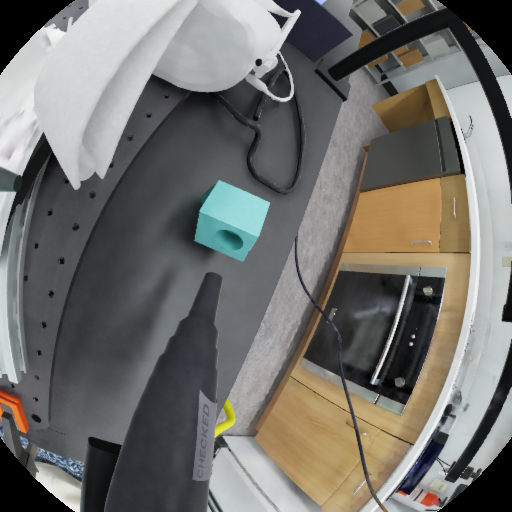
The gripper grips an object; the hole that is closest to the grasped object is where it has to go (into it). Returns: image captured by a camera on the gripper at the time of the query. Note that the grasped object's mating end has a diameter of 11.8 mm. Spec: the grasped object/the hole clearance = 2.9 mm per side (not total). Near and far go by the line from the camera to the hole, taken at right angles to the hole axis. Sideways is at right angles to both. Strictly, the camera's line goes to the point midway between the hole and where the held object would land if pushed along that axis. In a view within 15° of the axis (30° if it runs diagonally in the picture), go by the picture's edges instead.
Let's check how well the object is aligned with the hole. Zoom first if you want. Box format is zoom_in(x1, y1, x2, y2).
zoom_in(170, 200, 300, 330)
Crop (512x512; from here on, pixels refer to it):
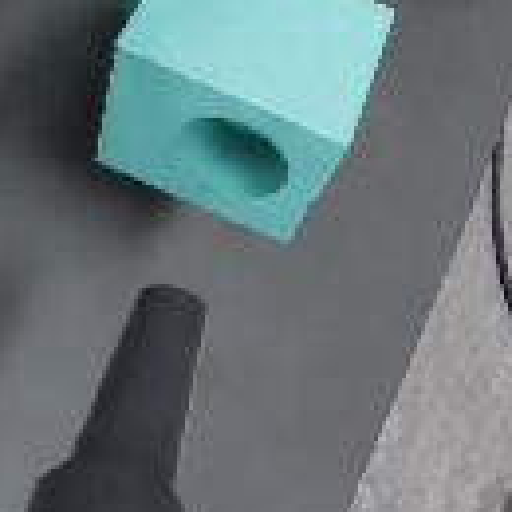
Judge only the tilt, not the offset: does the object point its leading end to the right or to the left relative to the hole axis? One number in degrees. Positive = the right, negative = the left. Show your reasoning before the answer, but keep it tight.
Leading end at (172, 305)
20 mm back along its center line: (133, 437)
If it were straight, that would be at (118, 437)
The difference has a component of 13.9 px to the right
At about 7.98 px/mm, that's 13.9 / 7.98 = 1.7 mm
Its back end leans asin(1.7 / 20) = 5° that way, so its leading end points to the left
So: -5
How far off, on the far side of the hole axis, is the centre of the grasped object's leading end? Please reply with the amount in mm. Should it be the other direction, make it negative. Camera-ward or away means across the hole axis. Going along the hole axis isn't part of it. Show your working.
Leading end at (172, 305), hole at (231, 158)
Gap along the axis ≈ 23.3 mm
Pushed straight in, it lands at (227, 174)
Its miss has a component of 15.9 px further from the camera
Scale that way ≈ 3.82 px/mm
Offset = 15.9 / 3.82 = 4.2 mm
So: 4.2
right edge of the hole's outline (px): (287, 182)
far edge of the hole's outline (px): (218, 188)
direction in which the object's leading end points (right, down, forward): [0.14, -0.77, 0.62]
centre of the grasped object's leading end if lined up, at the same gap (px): (174, 292)
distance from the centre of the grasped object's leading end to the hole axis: 4.2 mm
